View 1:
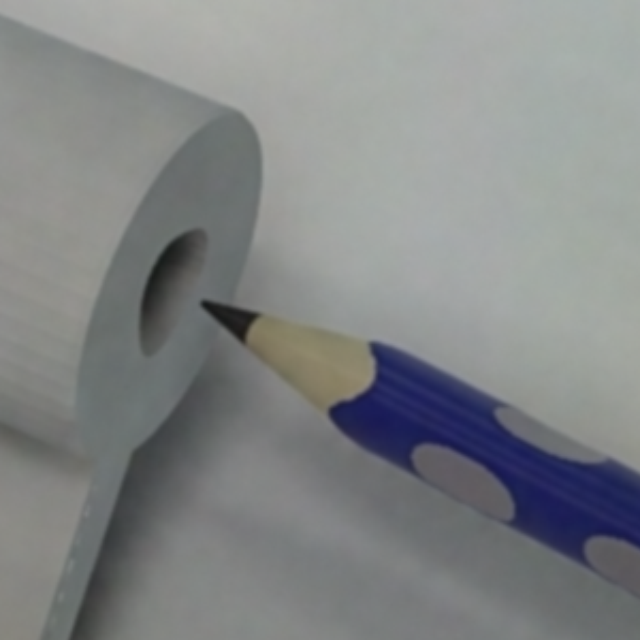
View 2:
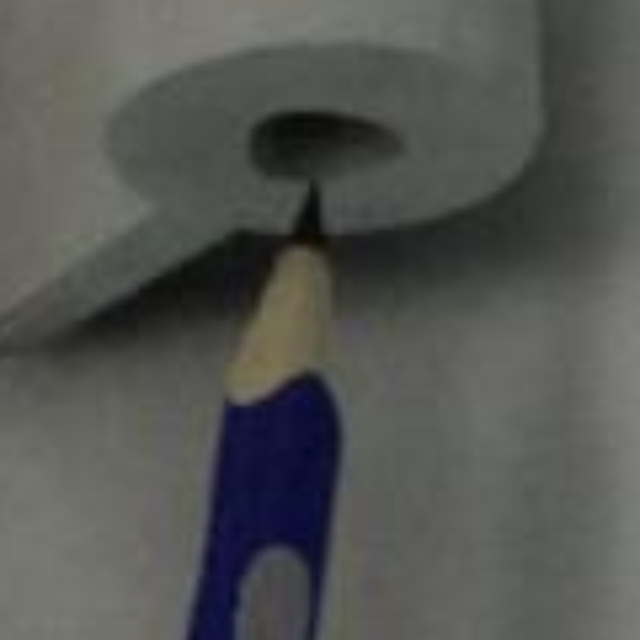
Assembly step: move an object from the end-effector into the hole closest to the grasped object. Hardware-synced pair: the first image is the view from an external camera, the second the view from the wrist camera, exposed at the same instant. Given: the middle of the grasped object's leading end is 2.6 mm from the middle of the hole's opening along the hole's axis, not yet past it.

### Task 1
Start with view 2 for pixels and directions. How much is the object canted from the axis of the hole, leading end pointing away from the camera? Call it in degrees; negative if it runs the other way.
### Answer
4
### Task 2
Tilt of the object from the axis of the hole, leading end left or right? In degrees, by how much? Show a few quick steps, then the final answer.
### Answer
Leading end at [315, 184]
20 mm back along its center line: [267, 498]
If it were straight, that would be at [321, 508]
The difference has a component of 53.6 px left
At about 17.9 px/mm, that's 53.6 / 17.9 = 3.0 mm
Its tail end leans asin(3.0 / 20) = 9° that way, so its leading end points right
Answer: Right, 9 deg
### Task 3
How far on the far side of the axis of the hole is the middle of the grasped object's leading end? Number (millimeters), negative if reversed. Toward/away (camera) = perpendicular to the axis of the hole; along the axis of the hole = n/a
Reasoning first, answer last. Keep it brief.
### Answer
View 2: leading end at [315, 184], hole at [320, 146]
View 1: leading end at [202, 302], hole at [170, 288]
Let g be the gap along the axis, d the offset away from view 2's camera, and s the offset to the right in view 2
s ≈ -0.3 mm
In view 2 it looks 2.2 mm out along the axis: 0.9 g + 0.44 d = 2.2
In view 1 it looks 0.0 mm across the axis (down is positive): 0.63 d - 0.78 s = 0.0
Solving: g = 2.6 mm, d = -0.4 mm
Answer: -0.4
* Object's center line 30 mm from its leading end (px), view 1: [562, 492]
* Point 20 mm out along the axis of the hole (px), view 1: [429, 397]
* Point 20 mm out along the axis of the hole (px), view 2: [326, 465]
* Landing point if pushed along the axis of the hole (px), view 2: [314, 144]
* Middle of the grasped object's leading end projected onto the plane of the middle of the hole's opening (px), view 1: [168, 288]
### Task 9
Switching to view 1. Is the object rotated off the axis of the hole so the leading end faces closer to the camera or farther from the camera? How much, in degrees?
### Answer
Farther, 8 deg
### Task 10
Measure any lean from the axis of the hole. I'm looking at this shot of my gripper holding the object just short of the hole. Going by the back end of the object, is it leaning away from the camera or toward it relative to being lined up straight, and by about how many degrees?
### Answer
Toward the camera, 8°
